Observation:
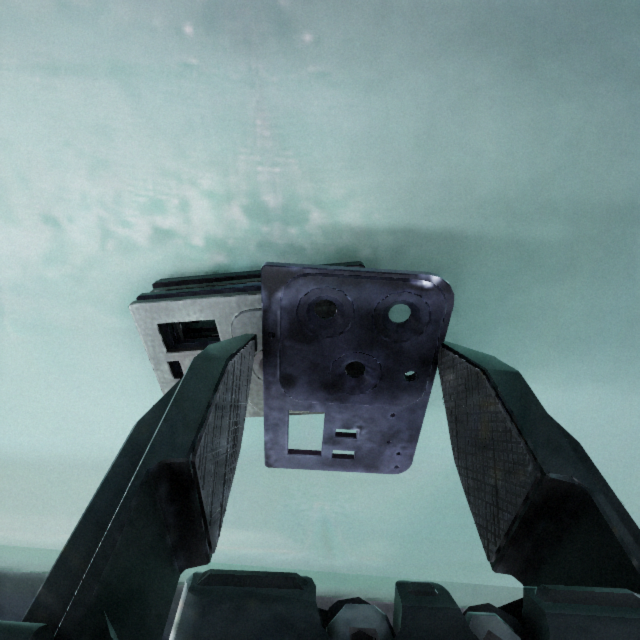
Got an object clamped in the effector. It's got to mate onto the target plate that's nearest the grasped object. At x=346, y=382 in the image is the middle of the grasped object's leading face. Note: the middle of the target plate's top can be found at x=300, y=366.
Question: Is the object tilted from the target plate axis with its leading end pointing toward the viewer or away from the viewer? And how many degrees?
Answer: 0°
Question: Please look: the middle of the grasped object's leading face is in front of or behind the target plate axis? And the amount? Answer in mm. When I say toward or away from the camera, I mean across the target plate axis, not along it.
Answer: 3.9 mm in front
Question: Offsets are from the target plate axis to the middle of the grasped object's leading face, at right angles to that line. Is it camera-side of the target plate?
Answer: Yes.
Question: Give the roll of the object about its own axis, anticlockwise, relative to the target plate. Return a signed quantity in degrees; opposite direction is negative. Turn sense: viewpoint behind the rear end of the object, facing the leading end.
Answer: -10
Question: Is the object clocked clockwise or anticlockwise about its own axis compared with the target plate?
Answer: clockwise
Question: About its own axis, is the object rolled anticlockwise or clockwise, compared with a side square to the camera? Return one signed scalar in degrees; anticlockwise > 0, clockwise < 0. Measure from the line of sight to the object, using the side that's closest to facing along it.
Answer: -9
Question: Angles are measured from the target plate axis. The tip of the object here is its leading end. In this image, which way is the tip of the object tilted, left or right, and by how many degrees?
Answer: Left, 2 degrees
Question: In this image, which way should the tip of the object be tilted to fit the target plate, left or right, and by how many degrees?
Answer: Right, 2 degrees
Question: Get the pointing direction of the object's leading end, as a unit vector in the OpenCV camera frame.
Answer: [0.02, -0.49, 0.87]
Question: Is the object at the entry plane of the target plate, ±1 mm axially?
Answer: no
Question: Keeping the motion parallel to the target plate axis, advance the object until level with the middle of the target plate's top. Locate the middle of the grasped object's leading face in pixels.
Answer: x=346, y=359
